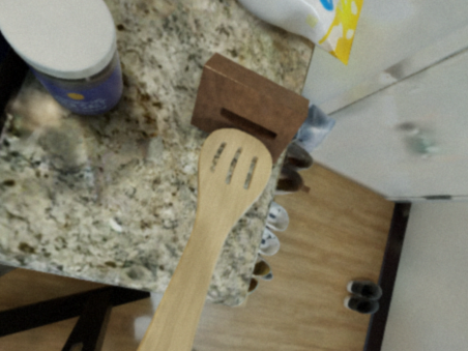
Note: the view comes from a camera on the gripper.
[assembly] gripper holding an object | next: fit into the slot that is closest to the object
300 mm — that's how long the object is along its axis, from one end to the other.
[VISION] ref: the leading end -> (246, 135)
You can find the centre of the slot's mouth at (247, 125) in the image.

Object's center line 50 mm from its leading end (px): (234, 167)
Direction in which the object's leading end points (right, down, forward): [0.24, -0.69, 0.68]
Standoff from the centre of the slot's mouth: 7.4 mm
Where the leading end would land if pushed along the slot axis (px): (248, 131)
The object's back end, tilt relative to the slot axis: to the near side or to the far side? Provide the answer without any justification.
Near side
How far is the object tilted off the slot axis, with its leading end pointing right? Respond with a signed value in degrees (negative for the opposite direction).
-1
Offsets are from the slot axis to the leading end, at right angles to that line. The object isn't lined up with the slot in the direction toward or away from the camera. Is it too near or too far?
Too far
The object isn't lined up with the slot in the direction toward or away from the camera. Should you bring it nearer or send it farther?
Nearer
